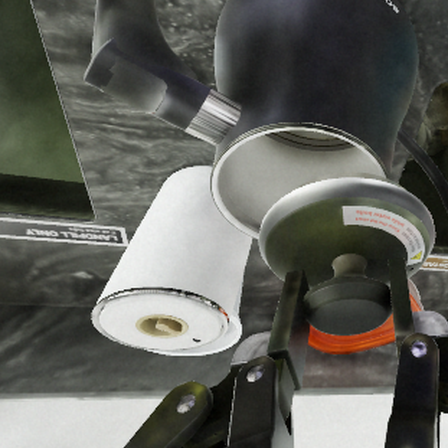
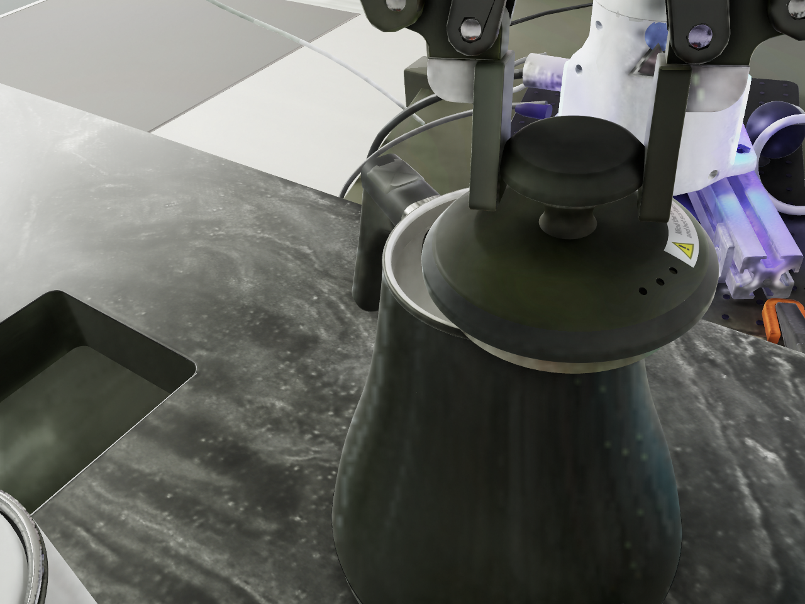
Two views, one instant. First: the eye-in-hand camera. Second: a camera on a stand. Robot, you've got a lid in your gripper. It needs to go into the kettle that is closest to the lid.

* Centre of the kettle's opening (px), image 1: [303, 196]
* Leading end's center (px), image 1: [349, 222]
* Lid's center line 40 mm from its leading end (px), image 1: [349, 299]
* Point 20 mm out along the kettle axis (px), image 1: [299, 230]
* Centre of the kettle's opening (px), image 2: [508, 250]
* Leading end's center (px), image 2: [562, 288]
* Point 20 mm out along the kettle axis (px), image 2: [509, 197]
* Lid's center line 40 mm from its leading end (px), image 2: [572, 169]
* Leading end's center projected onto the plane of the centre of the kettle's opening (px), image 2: [561, 295]
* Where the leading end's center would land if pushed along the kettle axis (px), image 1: [349, 218]

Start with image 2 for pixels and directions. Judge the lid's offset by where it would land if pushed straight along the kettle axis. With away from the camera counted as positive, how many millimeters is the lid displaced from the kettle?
-20.9 mm
